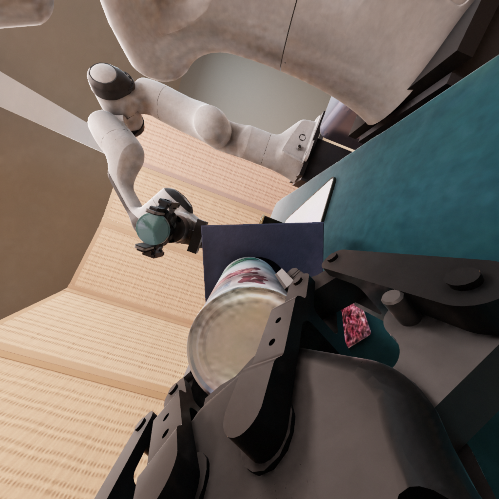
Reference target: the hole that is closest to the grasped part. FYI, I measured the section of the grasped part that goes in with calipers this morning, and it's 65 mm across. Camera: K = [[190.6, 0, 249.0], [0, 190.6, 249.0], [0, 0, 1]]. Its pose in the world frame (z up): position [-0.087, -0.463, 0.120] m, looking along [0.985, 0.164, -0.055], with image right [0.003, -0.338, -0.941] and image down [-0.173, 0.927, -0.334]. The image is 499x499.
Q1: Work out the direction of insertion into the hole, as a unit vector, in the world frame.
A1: [1.00, 0.05, 0.00]
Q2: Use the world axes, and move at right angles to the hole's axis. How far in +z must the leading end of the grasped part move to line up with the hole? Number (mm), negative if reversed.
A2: -9.1
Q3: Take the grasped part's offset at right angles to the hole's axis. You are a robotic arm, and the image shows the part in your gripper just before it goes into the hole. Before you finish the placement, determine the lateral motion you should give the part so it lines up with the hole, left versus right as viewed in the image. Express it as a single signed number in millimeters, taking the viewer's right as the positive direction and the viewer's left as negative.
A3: +8.3 mm
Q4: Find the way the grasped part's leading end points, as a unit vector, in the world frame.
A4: [1.00, 0.09, -0.01]
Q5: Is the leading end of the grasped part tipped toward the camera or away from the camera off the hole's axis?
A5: away
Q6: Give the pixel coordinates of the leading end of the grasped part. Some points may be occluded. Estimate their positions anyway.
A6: (249, 286)
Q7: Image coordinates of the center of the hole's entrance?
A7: (256, 287)
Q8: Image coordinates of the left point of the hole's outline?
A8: (225, 291)
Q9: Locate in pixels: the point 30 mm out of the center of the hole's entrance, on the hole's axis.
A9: (258, 297)
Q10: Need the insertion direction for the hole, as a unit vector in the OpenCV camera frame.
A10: [-0.02, -0.12, 0.99]
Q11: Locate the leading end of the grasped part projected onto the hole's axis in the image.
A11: (256, 288)
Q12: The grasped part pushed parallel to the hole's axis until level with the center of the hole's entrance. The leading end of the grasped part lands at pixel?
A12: (248, 285)
